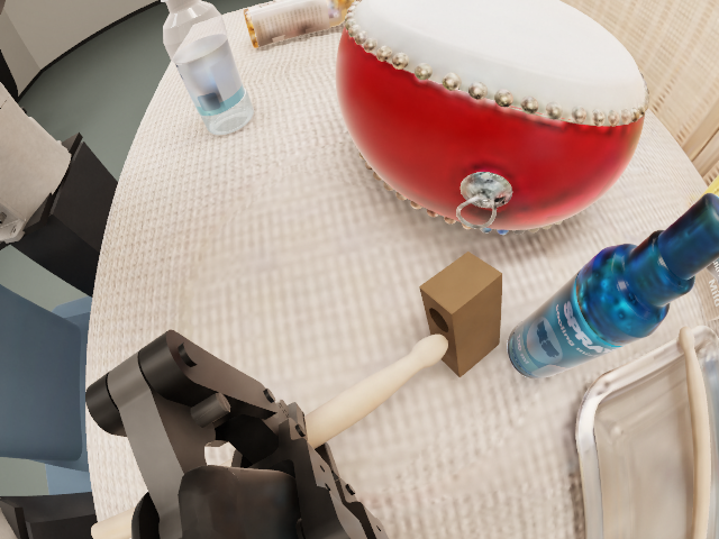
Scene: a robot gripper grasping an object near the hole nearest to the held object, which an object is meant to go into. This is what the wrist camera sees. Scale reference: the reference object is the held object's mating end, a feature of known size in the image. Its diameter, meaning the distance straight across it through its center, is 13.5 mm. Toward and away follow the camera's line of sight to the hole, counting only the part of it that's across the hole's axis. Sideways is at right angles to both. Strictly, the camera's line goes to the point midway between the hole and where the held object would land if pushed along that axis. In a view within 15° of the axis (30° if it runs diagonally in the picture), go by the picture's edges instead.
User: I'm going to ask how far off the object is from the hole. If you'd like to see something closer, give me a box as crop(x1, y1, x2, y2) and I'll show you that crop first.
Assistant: crop(320, 270, 480, 430)
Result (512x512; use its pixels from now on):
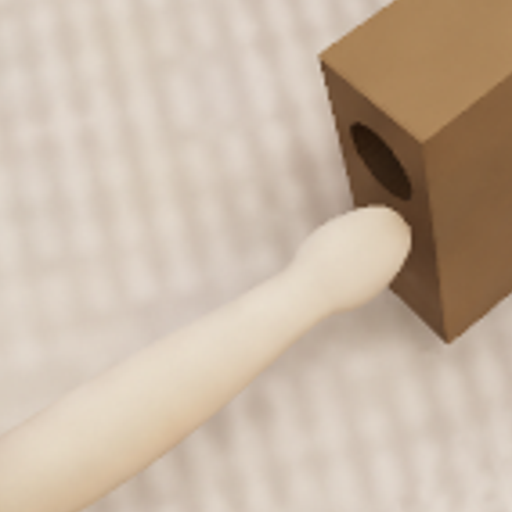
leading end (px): [401, 221]
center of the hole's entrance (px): [381, 162]
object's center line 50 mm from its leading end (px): [128, 417]
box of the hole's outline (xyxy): [350, 122, 412, 200]
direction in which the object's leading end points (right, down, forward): [0.82, -0.53, 0.22]
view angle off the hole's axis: 72°
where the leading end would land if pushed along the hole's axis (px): [414, 211]
